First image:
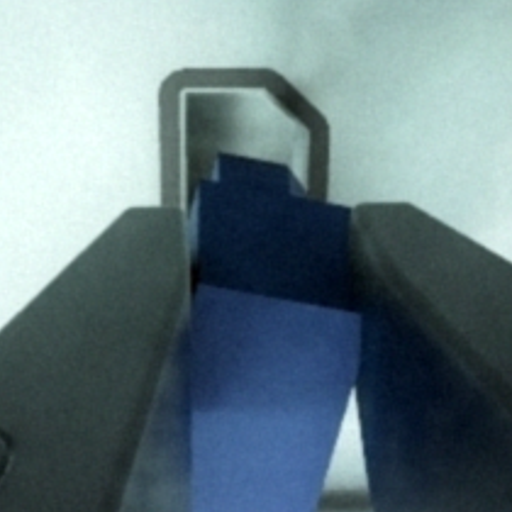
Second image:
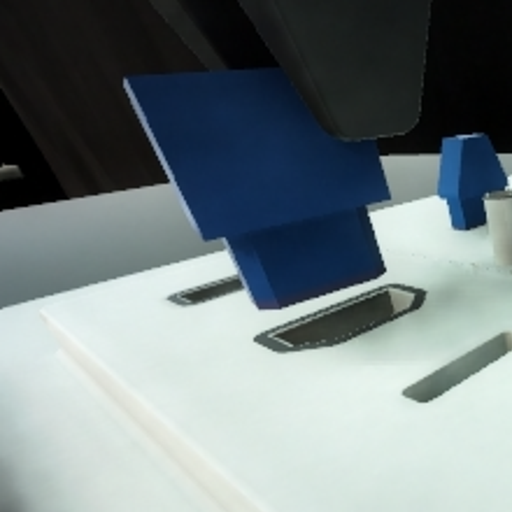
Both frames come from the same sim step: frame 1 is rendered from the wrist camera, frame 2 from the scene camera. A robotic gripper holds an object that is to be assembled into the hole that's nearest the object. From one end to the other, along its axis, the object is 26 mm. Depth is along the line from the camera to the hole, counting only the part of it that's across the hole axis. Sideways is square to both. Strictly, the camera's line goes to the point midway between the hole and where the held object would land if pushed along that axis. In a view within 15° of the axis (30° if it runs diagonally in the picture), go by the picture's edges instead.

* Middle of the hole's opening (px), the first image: [243, 190]
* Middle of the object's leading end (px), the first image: [243, 246]
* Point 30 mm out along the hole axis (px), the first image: [257, 377]
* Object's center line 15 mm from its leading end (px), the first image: [247, 340]
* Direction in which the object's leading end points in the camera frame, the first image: [0.04, -0.42, 0.91]
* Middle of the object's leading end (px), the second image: [323, 286]
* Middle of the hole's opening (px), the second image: [353, 315]
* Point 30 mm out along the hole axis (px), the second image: [276, 88]
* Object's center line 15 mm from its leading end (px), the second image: [280, 175]
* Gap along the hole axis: 5 mm
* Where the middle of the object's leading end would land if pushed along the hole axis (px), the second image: [335, 322]
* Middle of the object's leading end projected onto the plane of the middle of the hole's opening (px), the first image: [241, 217]

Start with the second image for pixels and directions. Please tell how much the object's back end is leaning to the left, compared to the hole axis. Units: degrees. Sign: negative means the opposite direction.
1.1

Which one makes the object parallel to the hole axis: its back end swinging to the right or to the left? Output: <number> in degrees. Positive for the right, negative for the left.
1.1

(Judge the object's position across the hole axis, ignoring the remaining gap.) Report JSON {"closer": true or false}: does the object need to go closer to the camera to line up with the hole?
{"closer": false}

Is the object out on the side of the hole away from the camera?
No
